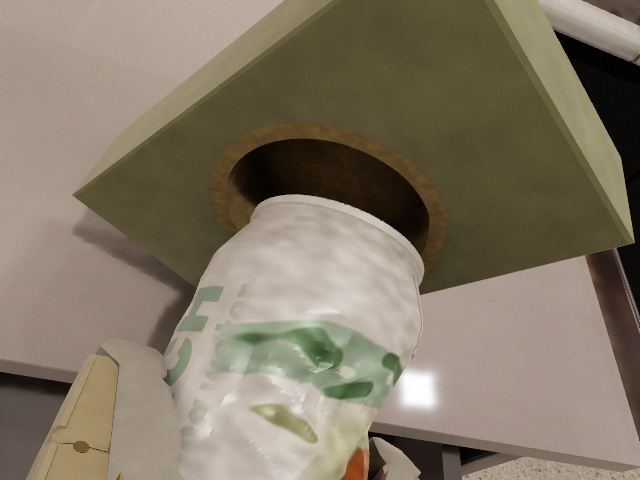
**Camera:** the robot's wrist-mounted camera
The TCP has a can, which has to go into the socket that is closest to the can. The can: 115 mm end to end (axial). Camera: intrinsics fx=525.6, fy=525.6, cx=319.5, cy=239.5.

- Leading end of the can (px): [336, 247]
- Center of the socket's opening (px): [324, 222]
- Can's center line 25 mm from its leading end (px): [308, 321]
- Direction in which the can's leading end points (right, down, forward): [0.34, -0.84, 0.43]
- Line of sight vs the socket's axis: 50°
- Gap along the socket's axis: 8 mm
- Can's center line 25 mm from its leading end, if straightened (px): [316, 315]
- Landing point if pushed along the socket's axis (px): [342, 228]
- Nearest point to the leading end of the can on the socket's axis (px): [318, 241]
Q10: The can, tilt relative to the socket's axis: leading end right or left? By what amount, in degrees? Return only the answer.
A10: 4° right
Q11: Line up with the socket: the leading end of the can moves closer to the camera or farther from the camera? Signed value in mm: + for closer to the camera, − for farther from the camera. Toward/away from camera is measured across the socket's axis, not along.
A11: 0
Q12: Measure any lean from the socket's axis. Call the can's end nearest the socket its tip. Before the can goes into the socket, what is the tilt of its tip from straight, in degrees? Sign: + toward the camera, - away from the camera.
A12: +13°
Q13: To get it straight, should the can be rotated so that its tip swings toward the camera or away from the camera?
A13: Away from the camera
